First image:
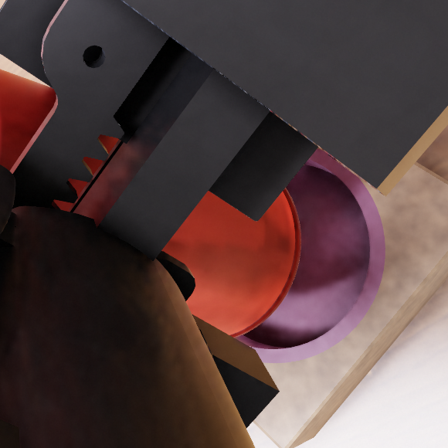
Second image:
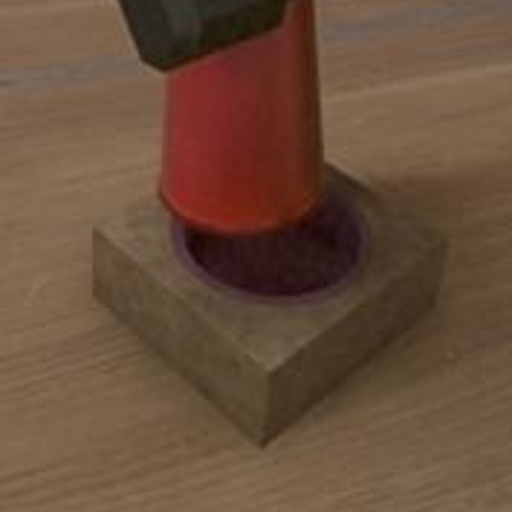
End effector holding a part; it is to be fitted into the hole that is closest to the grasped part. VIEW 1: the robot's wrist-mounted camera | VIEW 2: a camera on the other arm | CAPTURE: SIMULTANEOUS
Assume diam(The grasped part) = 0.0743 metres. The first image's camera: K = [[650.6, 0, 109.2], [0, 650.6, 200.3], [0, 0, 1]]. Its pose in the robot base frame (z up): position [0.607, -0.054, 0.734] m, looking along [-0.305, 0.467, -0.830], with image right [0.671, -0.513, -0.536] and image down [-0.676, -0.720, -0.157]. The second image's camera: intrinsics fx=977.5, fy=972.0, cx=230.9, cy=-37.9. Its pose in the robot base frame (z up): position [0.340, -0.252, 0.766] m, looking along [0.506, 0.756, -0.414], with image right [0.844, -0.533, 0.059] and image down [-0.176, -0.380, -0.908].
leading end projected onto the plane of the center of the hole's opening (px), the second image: [239, 227]
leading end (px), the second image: [242, 184]
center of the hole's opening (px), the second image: [271, 232]
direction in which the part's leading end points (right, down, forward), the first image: [0.59, 0.19, 0.78]
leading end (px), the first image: [208, 244]
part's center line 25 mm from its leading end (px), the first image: [175, 234]
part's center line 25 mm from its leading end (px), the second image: [242, 135]
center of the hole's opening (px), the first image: [266, 248]
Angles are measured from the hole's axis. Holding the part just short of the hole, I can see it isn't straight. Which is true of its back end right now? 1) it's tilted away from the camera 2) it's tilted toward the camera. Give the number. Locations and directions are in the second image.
1
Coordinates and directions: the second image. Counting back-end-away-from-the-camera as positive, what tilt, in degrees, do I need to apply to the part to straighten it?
-2 degrees
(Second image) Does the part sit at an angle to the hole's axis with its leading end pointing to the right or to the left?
right
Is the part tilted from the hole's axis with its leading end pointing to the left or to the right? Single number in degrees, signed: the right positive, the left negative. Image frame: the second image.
4
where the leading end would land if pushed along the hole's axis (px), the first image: [232, 250]
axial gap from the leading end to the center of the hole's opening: 24 mm
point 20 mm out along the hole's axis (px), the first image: [248, 243]
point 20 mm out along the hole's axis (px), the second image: [275, 196]
